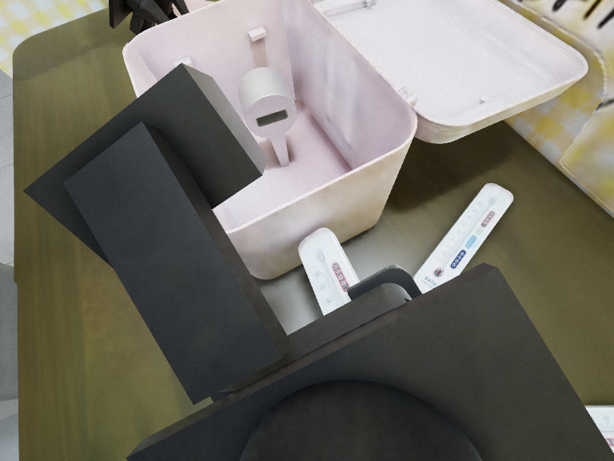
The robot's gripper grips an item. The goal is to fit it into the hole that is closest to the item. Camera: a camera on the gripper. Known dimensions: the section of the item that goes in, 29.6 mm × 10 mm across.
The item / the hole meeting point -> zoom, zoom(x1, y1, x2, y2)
zoom(170, 40, 500, 370)
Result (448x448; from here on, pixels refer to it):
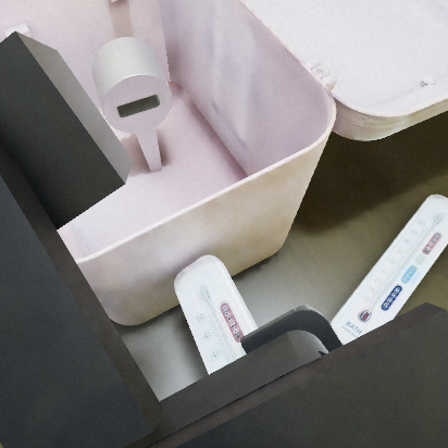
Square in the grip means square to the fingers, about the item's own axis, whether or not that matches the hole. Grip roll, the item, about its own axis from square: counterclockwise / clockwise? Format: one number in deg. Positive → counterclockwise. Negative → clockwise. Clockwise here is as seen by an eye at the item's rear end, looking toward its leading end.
6
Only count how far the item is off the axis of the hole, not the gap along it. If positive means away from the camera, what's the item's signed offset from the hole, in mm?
+2 mm
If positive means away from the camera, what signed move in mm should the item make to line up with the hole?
-2 mm
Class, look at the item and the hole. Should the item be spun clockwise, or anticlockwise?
clockwise
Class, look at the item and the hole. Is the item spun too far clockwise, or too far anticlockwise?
anticlockwise
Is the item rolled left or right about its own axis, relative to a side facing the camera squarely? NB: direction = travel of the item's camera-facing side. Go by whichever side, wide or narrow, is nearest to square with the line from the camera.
left
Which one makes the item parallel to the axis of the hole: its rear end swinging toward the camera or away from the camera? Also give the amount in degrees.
away, 13 deg
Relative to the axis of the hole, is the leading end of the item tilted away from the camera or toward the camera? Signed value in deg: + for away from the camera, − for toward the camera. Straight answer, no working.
13
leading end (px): (194,266)
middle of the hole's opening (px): (138,106)
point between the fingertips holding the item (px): (247,381)
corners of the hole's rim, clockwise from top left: (115,106), (158,93), (160,105), (119,118)
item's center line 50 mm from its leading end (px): (231,345)
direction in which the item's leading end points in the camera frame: [-0.33, -0.73, 0.60]
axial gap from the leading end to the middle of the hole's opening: 126 mm
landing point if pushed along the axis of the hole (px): (139,108)
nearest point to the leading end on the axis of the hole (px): (194,265)
